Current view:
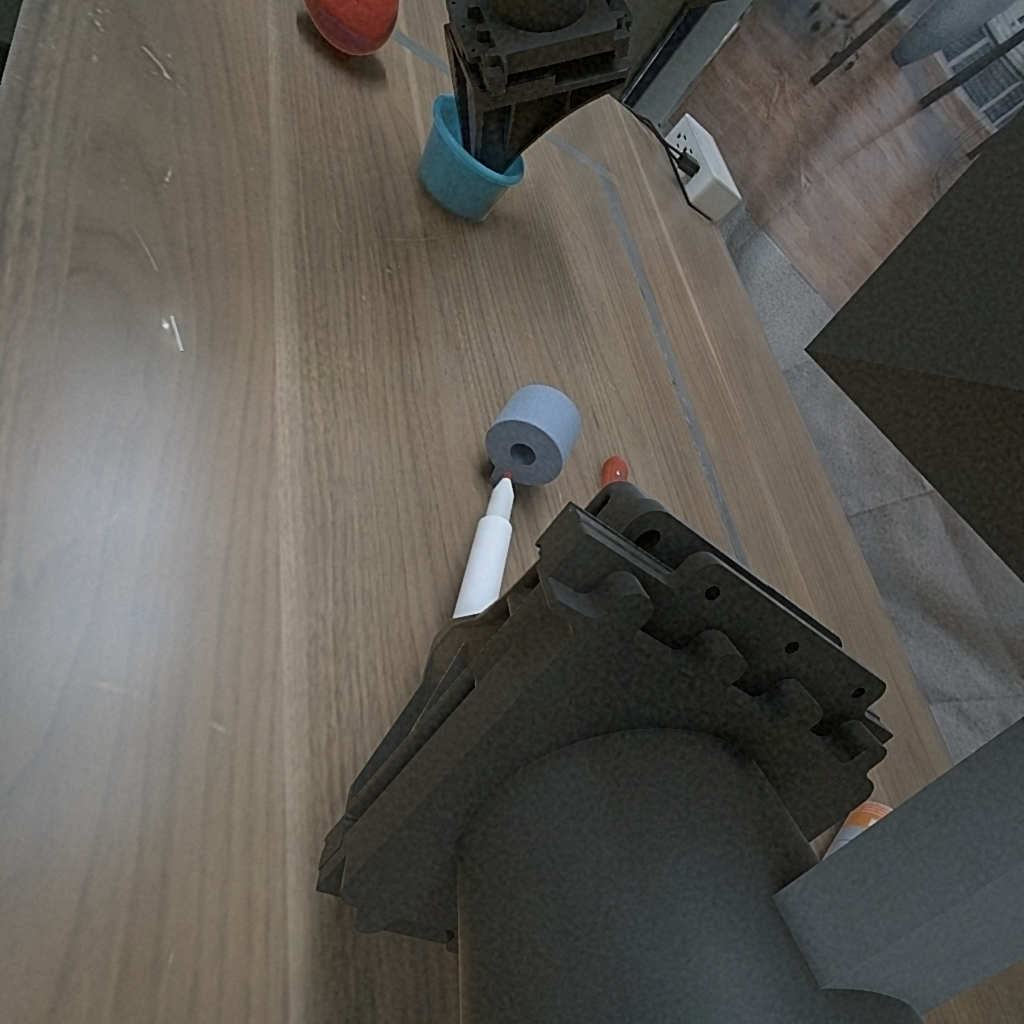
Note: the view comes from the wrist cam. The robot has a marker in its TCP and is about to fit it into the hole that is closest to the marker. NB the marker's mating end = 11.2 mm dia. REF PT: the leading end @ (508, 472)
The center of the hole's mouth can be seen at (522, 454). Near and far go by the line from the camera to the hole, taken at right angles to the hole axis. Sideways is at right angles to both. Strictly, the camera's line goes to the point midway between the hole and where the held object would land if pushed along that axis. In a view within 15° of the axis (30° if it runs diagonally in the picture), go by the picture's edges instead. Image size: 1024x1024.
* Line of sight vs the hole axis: 45°
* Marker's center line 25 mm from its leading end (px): (500, 506)

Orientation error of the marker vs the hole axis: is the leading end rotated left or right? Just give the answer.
Left

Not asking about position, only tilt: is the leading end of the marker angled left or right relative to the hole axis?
Left

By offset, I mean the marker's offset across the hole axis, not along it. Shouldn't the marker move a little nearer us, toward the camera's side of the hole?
Yes

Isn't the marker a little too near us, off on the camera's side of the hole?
No
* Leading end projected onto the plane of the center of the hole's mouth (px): (517, 456)
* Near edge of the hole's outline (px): (528, 445)

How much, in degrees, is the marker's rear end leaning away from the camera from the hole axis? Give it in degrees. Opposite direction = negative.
-7

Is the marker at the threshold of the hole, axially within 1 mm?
No
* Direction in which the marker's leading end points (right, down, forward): [0.15, -0.71, 0.68]
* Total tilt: 13°
